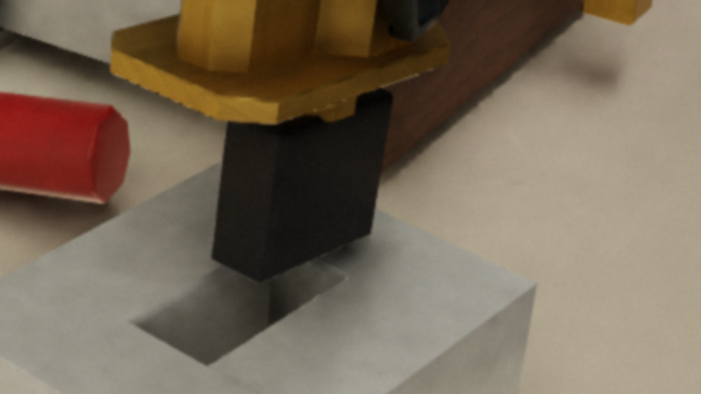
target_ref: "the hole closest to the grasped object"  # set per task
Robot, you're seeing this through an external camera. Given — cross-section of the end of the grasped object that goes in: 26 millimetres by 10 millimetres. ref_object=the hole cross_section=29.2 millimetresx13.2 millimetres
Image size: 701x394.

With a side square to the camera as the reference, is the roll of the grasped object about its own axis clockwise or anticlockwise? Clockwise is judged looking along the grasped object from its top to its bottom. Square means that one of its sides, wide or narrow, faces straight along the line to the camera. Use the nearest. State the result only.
clockwise
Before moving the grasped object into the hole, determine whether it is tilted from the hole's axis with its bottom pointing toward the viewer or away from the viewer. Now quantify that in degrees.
toward, 6°
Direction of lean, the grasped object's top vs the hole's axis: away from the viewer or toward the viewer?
away
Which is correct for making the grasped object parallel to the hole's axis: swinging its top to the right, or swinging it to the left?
left
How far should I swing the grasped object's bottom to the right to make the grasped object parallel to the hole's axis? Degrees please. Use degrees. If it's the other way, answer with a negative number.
+4
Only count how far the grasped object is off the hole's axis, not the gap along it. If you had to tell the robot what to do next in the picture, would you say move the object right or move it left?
I'd say move it left.
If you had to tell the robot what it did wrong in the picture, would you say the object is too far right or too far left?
I'd say it's too far right.
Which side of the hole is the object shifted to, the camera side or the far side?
The far side, 7.8 mm.
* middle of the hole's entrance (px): (242, 297)
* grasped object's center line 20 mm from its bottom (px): (310, 120)
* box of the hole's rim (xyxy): [132, 237, 346, 363]
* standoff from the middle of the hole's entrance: 3.5 mm
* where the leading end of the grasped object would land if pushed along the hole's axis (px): (290, 269)
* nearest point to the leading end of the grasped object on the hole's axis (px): (243, 276)
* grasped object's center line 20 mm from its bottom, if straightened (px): (300, 126)
